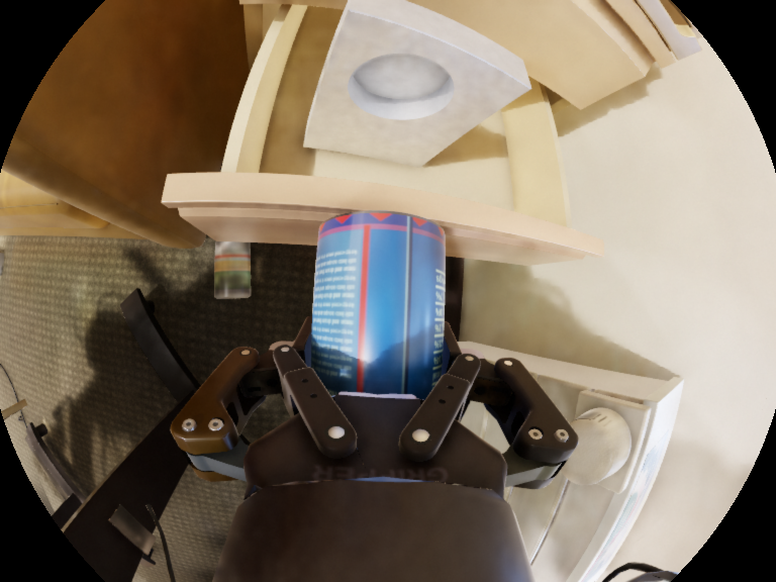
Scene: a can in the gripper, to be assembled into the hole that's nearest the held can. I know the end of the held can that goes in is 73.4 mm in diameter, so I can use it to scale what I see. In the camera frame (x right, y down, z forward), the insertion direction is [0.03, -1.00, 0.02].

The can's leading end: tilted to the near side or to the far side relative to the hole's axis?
Far side
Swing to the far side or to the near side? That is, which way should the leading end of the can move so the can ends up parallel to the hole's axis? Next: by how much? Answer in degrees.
5 degrees to the near side
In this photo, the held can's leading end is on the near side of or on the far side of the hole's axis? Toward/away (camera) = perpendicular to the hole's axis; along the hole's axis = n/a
Far side
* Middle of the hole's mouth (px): [400, 90]
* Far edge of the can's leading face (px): [382, 248]
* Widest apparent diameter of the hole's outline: 106 px
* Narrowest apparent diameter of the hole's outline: 66 px
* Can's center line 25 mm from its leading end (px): [380, 275]
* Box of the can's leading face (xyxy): [319, 209, 444, 248]
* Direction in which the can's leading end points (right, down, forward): [0.04, -0.99, 0.10]
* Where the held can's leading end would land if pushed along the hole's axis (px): [387, 93]
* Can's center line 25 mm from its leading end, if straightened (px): [380, 275]
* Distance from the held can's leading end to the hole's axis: 10 mm
